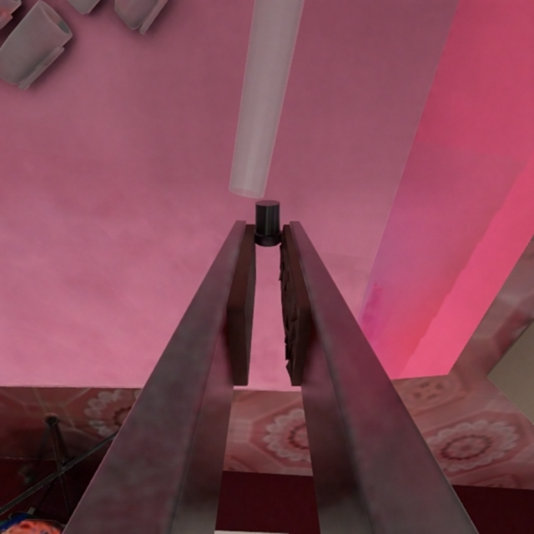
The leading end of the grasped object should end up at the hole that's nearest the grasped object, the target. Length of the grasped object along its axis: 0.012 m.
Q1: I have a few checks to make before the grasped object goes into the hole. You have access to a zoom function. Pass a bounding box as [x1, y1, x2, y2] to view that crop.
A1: [180, 160, 310, 290]
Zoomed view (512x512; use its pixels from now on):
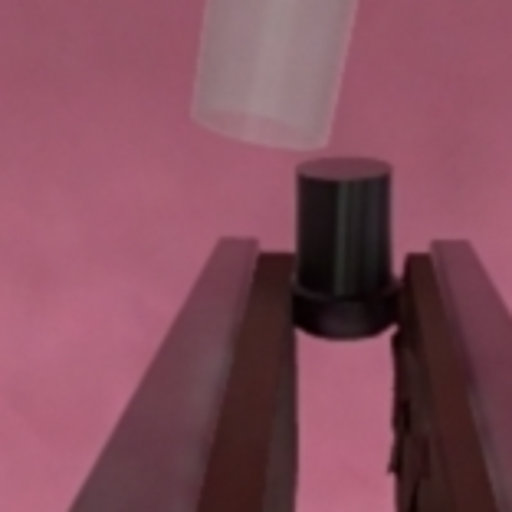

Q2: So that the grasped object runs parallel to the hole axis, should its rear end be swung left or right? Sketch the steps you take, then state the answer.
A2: Leading end at [343, 167]
10 mm back along its center line: [344, 300]
If it were straight, that would be at [315, 297]
The difference has a component of 29.3 px right
At about 13.15 px/mm, that's 29.3 / 13.15 = 2.2 mm
Its rear end leans asin(2.2 / 10) = 13° that way, so its leading end points left
Answer: left

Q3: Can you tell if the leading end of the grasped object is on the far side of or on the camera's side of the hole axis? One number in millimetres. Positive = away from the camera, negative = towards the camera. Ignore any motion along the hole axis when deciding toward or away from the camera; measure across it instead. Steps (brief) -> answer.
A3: Leading end at [343, 167], hole at [259, 128]
Gap along the axis ≈ 1.5 mm
Pushed straight in, it lands at [348, 146]
Its miss has a component of 1.4 px away from the camera
Scale that way ≈ 3.05 px/mm
Offset = 1.4 / 3.05 = 0.5 mm
Answer: 0.5

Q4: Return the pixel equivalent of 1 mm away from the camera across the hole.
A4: 3.1

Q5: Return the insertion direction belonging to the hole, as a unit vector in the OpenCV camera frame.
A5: [0.21, -0.86, -0.47]

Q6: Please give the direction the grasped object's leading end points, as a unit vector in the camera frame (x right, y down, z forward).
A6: [-0.01, -0.88, -0.48]
